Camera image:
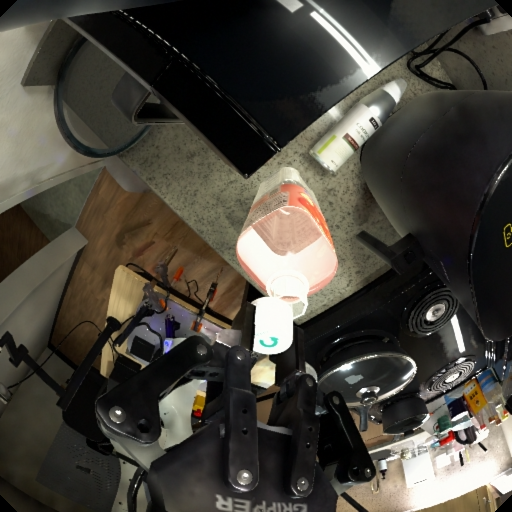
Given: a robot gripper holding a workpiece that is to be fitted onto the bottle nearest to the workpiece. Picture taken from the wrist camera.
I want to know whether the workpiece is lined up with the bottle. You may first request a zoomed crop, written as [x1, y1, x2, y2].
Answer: [200, 220, 340, 360]
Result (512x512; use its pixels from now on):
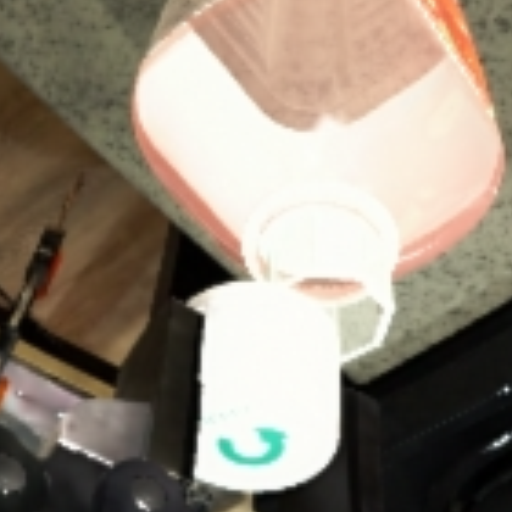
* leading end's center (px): [254, 345]
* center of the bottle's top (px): [326, 318]
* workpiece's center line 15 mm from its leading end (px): [249, 404]
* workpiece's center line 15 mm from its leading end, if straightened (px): [249, 405]
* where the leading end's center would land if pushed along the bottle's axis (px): [256, 324]
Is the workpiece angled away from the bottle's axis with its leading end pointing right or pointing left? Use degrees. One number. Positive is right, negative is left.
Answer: 0
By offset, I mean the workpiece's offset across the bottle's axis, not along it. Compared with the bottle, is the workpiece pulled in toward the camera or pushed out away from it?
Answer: Pushed out
